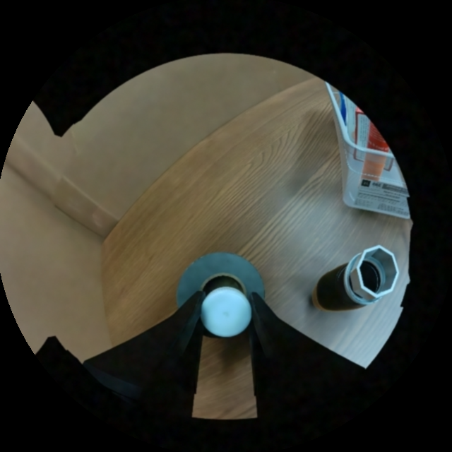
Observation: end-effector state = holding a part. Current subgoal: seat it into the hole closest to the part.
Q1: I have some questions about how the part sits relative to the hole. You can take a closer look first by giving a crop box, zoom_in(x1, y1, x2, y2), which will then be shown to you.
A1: zoom_in(190, 260, 290, 360)
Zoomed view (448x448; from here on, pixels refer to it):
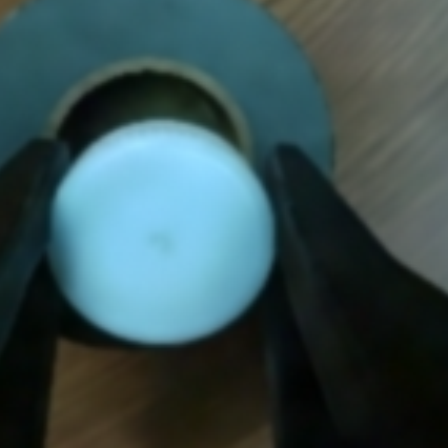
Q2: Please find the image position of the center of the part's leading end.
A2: [161, 220]
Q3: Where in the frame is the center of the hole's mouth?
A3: [148, 166]
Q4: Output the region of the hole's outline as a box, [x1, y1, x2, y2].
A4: [50, 70, 241, 257]
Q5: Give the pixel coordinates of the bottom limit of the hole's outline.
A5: [148, 258]
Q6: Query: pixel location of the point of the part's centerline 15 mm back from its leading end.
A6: [160, 243]
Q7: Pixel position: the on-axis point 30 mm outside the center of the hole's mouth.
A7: [202, 202]
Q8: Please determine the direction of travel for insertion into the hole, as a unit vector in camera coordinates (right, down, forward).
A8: [-0.23, 0.28, 0.93]
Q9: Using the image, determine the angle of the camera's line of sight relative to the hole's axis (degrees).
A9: 15°
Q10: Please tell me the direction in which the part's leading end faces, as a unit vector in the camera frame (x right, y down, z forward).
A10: [0.00, 0.31, 0.95]
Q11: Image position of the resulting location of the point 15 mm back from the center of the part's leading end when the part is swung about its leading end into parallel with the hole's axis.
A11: [188, 245]
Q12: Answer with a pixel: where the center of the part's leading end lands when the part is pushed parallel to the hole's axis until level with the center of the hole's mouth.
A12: [145, 205]
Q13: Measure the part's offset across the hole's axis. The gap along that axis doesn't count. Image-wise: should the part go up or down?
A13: Up
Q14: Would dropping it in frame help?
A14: No
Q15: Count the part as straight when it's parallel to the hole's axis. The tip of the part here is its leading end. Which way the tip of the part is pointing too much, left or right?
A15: It points too much to the right.
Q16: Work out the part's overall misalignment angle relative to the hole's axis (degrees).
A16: 14°
